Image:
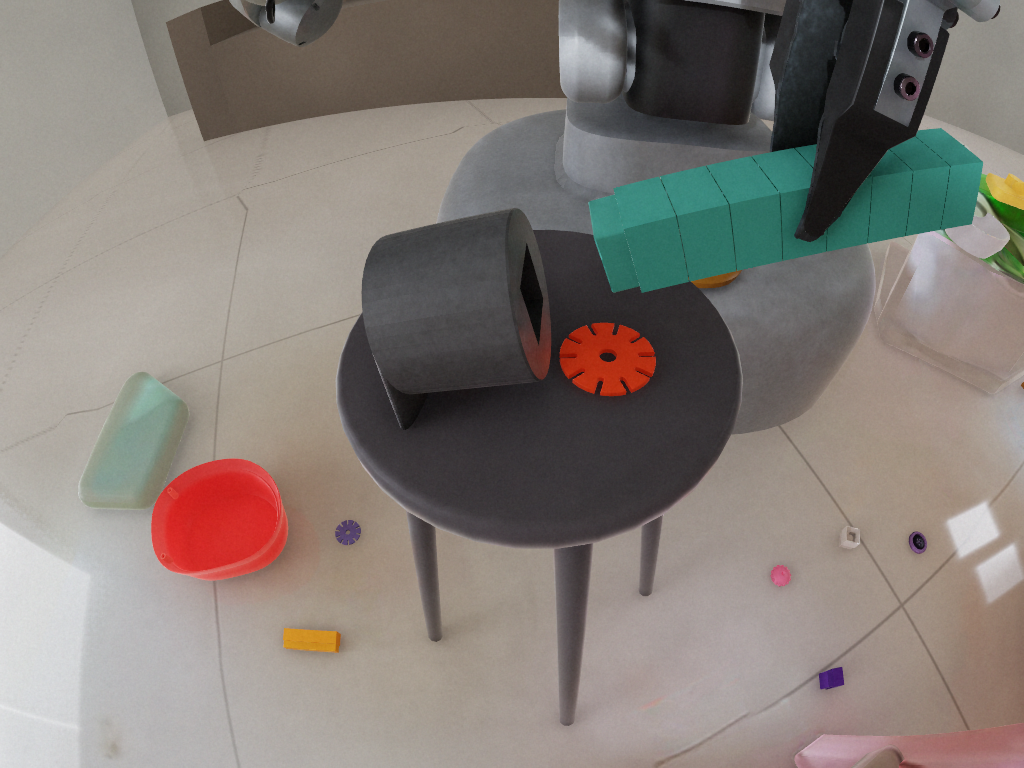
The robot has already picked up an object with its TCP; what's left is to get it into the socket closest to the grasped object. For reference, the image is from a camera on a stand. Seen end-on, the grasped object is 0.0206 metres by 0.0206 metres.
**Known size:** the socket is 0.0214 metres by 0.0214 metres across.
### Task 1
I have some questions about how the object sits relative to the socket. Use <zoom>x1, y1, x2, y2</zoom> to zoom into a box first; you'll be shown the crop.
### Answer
<zoom>400, 0, 860, 460</zoom>
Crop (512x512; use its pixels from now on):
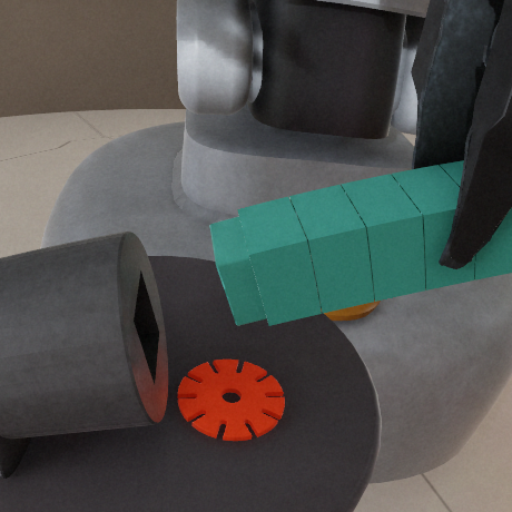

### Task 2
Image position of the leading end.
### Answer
(222, 274)

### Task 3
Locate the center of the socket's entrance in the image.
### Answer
(147, 327)

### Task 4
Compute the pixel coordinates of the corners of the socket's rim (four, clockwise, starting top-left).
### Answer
(140, 269), (159, 332), (154, 385), (133, 320)

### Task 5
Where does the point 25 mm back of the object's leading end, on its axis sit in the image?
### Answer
(324, 249)

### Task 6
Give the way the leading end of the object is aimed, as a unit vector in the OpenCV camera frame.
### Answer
[-0.93, 0.21, 0.31]

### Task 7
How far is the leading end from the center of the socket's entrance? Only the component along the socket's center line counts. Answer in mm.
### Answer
21.0 mm

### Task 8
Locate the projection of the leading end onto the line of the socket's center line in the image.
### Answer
(230, 316)

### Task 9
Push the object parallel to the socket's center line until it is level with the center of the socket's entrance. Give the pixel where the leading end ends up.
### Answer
(137, 286)

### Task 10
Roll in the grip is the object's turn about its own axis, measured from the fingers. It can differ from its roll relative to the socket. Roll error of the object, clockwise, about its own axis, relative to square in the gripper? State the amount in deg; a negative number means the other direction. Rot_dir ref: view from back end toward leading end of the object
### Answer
-7

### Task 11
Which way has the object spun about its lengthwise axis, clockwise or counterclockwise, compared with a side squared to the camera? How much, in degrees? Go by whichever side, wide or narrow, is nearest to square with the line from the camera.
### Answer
Counterclockwise, 35 deg

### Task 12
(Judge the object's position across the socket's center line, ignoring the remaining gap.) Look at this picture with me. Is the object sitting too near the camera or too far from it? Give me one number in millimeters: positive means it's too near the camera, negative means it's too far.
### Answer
+5.3 mm

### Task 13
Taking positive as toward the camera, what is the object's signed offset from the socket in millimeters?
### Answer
+5.3 mm

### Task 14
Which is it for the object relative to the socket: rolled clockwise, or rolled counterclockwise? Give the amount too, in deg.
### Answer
Counterclockwise, 2 deg

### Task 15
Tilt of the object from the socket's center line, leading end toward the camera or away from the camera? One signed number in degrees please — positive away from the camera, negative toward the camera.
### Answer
2

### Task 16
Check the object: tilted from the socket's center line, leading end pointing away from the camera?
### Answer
Yes

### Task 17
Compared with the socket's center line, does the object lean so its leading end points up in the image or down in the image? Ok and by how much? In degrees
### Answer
Down, 7 deg

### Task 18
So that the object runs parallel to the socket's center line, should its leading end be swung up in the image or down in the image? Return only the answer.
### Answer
Up

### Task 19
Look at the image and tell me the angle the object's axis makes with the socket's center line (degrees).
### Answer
7 deg
